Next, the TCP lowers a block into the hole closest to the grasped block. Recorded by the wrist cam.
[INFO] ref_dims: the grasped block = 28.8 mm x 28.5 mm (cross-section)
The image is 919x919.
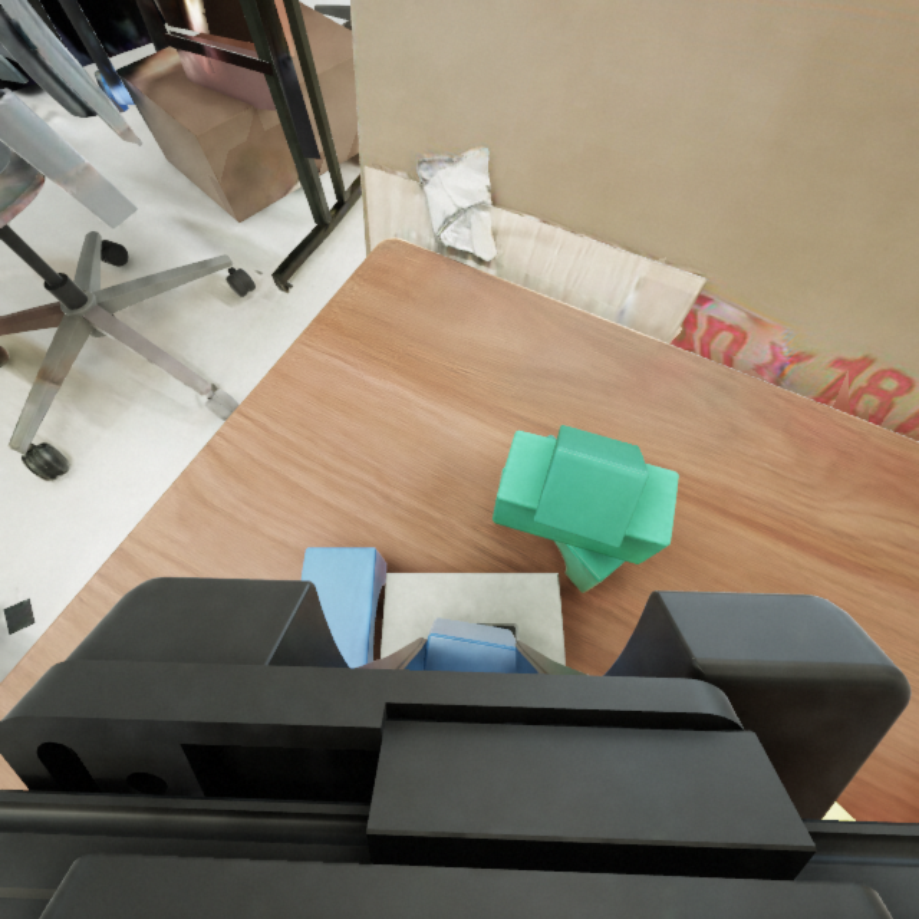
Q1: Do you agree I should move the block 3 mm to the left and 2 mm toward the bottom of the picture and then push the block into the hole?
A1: No. That move goes the wrong way. Swing the block's rear end 15 deg toward the top of the picture, pivoting on its leading end. Turn it 9 deg anticlockwise, as seen from its rear end. Shift the block 3 mm to the right and 2 mm toward the bottom of the picture. Then guide it straight in.
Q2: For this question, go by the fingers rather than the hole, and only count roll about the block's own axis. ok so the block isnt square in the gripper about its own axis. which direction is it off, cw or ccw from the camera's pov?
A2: cw
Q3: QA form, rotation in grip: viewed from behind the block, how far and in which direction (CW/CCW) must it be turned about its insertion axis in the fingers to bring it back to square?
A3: 8° CCW
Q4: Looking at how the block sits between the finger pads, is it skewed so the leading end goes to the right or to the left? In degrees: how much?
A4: 0 deg
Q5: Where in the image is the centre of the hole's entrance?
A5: (475, 669)
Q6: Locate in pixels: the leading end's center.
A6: (467, 663)
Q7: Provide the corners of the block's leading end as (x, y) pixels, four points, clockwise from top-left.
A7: (434, 616), (512, 629), (501, 712), (421, 698)
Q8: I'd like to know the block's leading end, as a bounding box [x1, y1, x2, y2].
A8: [421, 616, 512, 712]
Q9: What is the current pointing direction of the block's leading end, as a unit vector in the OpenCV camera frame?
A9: [0.02, 0.16, 0.99]
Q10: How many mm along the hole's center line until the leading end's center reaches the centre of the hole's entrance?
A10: Unclear when looking along the axis: about 3 to 23 mm. A side view would help.
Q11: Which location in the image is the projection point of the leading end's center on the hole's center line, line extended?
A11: (476, 669)
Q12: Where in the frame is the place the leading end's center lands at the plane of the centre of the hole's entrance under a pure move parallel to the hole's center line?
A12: (467, 663)
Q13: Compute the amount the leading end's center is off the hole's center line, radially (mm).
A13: 4 mm
